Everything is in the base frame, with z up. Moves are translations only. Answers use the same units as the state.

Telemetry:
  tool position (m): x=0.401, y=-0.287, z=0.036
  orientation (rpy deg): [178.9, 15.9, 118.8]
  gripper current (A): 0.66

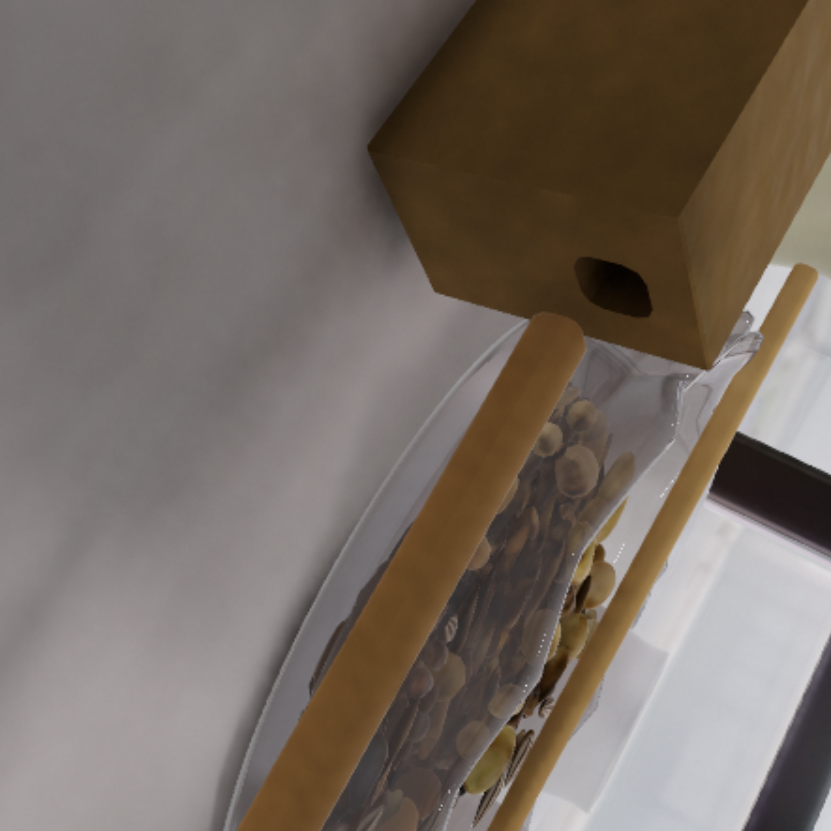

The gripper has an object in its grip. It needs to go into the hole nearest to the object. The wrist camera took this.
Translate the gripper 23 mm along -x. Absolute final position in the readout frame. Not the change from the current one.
x=0.378, y=-0.287, z=0.036
